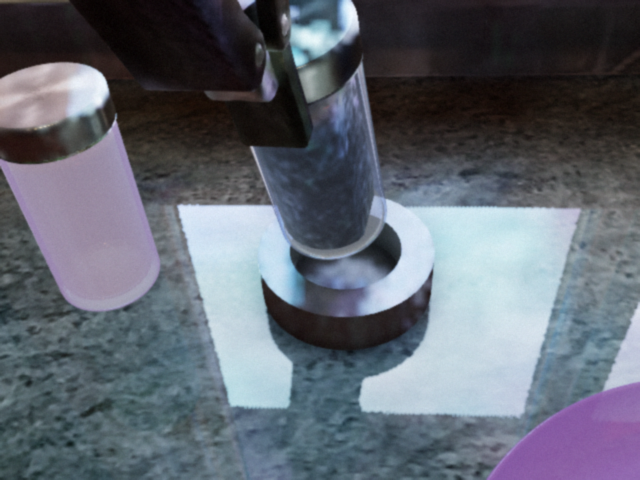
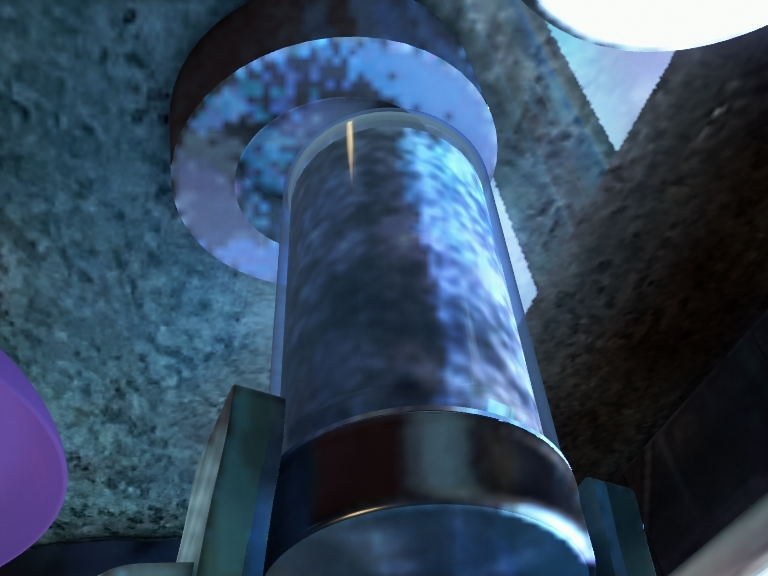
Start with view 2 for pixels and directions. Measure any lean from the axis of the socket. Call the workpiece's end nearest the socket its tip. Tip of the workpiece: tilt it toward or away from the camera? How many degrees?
Toward, 10°
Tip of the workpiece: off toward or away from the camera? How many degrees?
Away, 10°
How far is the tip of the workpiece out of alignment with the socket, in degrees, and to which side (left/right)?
6 degrees, right
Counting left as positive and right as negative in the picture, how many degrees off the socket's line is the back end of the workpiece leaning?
6°
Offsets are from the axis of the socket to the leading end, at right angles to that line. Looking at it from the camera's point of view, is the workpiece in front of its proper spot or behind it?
front
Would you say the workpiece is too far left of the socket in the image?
No
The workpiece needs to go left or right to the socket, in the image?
Left
